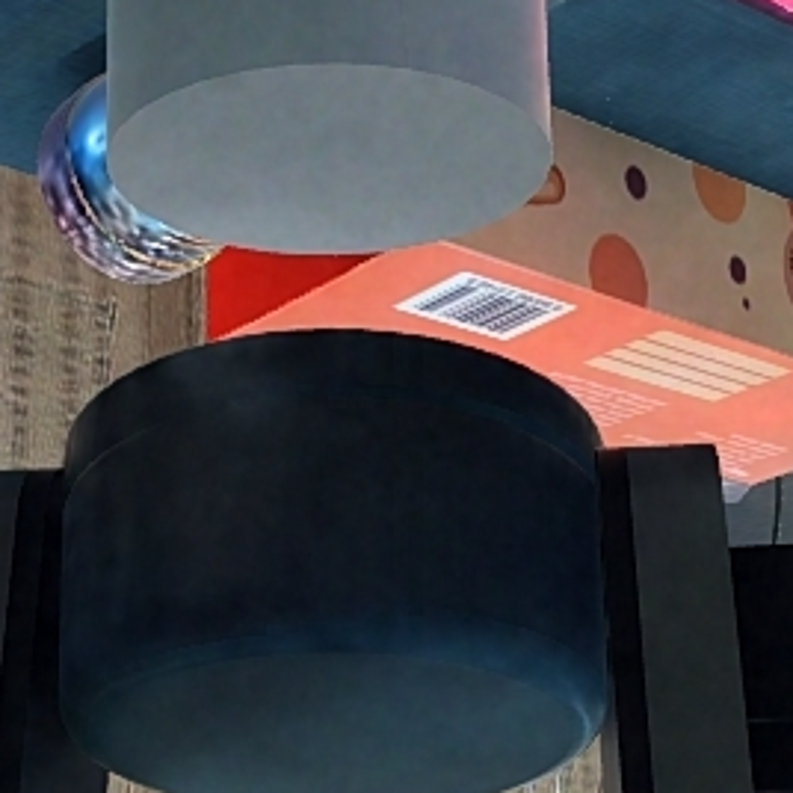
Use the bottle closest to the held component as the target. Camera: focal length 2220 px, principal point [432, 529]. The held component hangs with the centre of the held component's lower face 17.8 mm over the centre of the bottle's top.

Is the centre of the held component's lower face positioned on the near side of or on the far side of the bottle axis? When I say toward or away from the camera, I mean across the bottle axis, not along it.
far side
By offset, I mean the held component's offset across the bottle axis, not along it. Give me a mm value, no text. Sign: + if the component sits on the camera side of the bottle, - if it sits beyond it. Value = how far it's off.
-1.8
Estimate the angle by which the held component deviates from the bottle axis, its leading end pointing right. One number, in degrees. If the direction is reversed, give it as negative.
0.9
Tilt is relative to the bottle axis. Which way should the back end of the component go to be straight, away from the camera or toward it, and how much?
Away from the camera, 8.5 degrees.
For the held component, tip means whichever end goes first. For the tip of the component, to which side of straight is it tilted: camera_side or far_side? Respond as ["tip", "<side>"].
["tip", "far_side"]
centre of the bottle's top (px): [330, 170]
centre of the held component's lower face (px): [336, 458]
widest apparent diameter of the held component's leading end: 540 px
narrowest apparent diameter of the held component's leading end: 243 px
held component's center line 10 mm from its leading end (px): [335, 614]
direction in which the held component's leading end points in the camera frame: [-0.02, -0.91, 0.42]
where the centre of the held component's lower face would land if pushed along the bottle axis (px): [331, 183]
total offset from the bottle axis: 1.8 mm
